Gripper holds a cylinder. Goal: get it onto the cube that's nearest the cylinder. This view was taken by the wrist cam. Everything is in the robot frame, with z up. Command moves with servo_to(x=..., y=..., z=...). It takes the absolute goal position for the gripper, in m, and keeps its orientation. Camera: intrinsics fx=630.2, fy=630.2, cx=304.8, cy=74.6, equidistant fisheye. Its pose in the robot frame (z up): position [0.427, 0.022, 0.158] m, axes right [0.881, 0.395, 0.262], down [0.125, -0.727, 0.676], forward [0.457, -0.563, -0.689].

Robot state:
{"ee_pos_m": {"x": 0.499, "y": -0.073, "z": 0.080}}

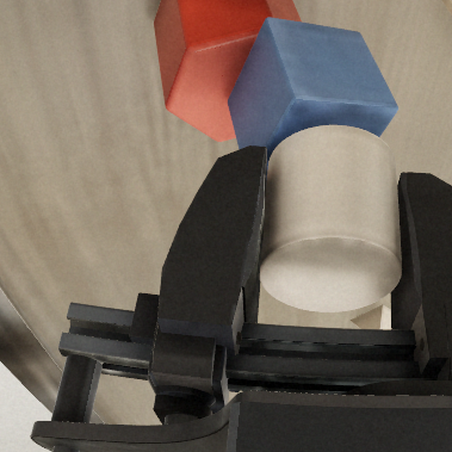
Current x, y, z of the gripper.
{"x": 0.499, "y": -0.073, "z": 0.080}

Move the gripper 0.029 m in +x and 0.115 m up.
servo_to(x=0.528, y=-0.073, z=0.195)

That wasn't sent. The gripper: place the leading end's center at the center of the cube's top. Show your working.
Now at {"x": 0.499, "y": -0.073, "z": 0.080}
Move by {"x": 0.000, "y": 0.000, "z": -0.007}
x: 0.499 + 0.000 = 0.499
y: -0.073 + 0.000 = -0.073
z: 0.080 - 0.007 = 0.073
Answer: servo_to(x=0.499, y=-0.073, z=0.073)
